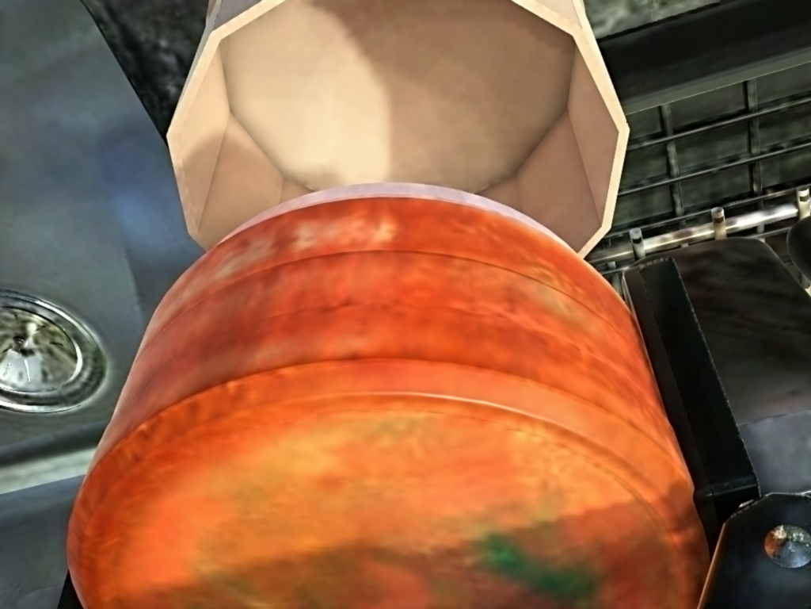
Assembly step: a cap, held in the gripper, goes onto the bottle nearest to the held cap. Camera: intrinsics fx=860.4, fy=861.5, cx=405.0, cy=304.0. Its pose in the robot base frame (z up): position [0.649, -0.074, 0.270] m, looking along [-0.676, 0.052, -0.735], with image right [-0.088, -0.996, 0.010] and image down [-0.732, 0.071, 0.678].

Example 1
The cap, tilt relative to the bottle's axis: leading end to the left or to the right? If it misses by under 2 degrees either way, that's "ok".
ok
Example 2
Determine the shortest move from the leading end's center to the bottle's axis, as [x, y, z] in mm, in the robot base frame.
[23.0, -2.6, 0.0]
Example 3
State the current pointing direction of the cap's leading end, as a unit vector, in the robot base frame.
[-0.07, -0.01, -1.00]
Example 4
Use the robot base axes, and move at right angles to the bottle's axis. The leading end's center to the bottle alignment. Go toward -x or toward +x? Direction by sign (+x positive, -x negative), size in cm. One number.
+2.30
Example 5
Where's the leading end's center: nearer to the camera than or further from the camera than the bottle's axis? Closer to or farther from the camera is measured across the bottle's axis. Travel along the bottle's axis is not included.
further
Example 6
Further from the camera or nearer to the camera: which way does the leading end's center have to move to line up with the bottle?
nearer
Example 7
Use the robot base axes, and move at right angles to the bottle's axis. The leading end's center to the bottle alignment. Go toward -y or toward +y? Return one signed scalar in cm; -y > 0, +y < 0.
+0.26
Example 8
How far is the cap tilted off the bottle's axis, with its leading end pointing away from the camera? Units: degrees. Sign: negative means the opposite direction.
+4
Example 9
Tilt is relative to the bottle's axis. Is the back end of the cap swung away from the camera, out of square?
No
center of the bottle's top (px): (397, 183)
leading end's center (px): (395, 376)
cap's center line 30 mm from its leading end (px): (391, 549)
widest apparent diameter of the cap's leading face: 454 px
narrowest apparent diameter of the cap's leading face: 338 px
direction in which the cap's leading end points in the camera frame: [0.01, -0.63, 0.78]
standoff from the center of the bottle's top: 1.60 cm
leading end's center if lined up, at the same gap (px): (398, 254)
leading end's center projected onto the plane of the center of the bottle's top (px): (395, 303)
